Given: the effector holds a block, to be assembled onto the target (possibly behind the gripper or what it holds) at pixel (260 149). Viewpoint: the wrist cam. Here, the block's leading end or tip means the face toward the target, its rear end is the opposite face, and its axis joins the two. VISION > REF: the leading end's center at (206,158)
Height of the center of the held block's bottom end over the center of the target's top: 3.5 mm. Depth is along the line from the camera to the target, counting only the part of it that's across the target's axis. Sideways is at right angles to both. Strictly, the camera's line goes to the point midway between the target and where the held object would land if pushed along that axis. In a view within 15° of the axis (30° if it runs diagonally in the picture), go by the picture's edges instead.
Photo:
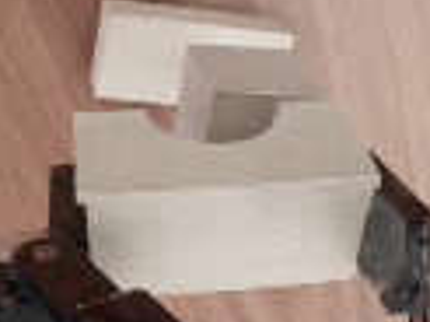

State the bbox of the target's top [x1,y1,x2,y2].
[192, 90, 329, 201]
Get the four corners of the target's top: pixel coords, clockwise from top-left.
(211,90), (329,94), (303,200), (192,201)
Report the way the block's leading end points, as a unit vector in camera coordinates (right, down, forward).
[-0.06, -0.51, 0.86]
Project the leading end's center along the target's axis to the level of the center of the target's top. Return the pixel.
(203,150)
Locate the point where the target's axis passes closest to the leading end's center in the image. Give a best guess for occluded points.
(264,156)
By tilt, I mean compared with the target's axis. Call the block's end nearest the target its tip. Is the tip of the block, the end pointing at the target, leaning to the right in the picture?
Yes
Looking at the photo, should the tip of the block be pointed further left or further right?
It should be pointed further left.
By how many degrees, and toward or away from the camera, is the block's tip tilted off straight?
3 degrees, toward the camera.
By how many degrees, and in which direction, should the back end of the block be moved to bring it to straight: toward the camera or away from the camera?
3°, toward the camera
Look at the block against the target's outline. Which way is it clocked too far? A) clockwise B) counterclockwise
B
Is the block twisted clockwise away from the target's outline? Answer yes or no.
No
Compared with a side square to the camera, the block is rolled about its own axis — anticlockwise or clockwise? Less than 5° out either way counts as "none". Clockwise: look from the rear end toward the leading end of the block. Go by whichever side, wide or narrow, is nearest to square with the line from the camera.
clockwise
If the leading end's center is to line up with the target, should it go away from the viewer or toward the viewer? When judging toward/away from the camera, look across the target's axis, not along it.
away
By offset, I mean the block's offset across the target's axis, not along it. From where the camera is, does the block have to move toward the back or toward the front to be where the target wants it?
back
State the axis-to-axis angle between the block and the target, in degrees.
6
